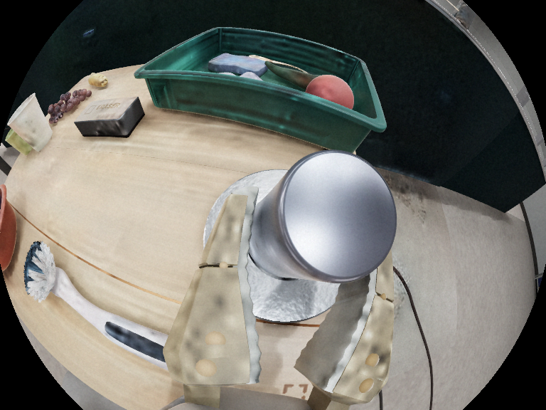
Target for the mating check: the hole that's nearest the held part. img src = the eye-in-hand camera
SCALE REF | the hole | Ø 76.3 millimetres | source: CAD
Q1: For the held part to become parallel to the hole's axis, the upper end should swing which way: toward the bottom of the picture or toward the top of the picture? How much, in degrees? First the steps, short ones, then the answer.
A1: Lower end at (289, 233)
50 mm back along its center line: (305, 228)
If it were straight, that would be at (307, 210)
The difference has a component of 17.4 px toward the bottom of the picture
At about 1.53 px/mm, that's 17.4 / 1.53 = 11.4 mm
Its upper end leans asin(11.4 / 50) = 13° that way, so its lower end points toward the top of the picture
Final answer: up, 13°
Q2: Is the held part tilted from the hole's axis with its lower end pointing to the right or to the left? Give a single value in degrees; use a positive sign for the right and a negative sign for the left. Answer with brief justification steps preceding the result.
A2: Lower end at (289, 233)
50 mm back along its center line: (305, 228)
If it were straight, that would be at (307, 210)
The difference has a component of 2.7 px to the left
At about 1.56 px/mm, that's 2.7 / 1.56 = 1.7 mm
Its upper end leans asin(1.7 / 50) = 2° that way, so its lower end points to the right
Final answer: 2
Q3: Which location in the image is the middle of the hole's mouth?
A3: (288, 237)
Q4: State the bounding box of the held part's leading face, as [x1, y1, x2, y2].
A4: [245, 191, 329, 277]
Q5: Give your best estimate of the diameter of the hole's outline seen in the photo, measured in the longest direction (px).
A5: 84 px
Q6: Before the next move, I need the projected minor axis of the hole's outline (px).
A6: 79 px
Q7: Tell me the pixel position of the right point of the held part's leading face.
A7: (330, 234)
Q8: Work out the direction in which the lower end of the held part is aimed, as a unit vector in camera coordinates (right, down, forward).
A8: [-0.11, 0.22, 0.97]
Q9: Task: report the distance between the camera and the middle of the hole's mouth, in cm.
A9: 17.2 cm
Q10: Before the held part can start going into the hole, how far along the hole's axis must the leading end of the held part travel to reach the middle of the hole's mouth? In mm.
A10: Hard to tell at this size: probably 0 to 17 mm. A closer look would help.
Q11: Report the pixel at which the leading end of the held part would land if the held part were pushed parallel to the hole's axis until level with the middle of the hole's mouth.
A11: (287, 236)
